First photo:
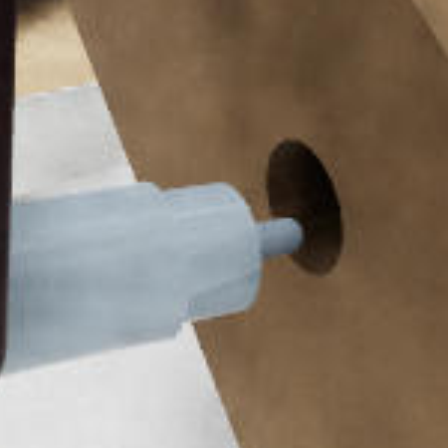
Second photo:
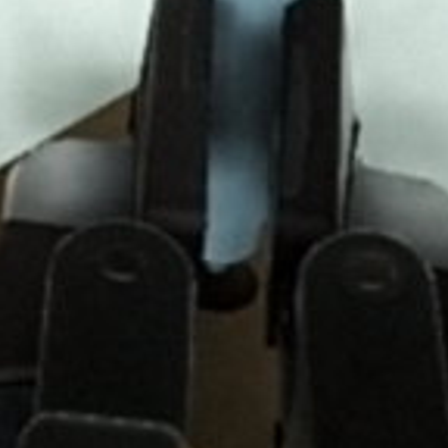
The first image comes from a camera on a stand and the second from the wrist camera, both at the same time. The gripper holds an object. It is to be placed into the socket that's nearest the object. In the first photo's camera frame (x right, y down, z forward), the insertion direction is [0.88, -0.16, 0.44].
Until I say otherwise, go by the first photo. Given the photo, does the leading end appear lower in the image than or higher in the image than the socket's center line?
Lower
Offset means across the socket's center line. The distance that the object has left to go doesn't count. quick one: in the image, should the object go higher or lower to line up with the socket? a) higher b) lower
a
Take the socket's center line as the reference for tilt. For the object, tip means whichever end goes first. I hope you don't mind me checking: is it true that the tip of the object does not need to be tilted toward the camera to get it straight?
No
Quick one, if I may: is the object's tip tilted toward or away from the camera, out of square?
Away
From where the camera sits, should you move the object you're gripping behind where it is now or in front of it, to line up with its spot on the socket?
In front
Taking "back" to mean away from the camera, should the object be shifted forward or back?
forward
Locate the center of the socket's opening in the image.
(302, 207)
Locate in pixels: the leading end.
(300, 233)
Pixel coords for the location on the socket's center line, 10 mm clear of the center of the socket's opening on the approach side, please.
(188, 238)
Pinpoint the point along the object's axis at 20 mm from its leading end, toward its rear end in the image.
(58, 277)
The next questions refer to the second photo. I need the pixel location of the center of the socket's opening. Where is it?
(217, 281)
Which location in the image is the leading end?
(216, 268)
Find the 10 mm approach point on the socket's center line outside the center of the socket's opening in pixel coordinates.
(226, 222)
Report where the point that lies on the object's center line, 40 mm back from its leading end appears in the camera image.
(248, 31)
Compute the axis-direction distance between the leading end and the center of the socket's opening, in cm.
0.03 cm
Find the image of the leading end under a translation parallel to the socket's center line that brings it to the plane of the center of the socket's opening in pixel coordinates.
(216, 270)
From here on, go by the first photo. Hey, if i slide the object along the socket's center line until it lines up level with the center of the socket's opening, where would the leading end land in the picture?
(303, 232)
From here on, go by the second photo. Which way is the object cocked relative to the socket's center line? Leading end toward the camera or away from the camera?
Away
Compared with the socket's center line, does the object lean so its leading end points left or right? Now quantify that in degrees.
0 degrees
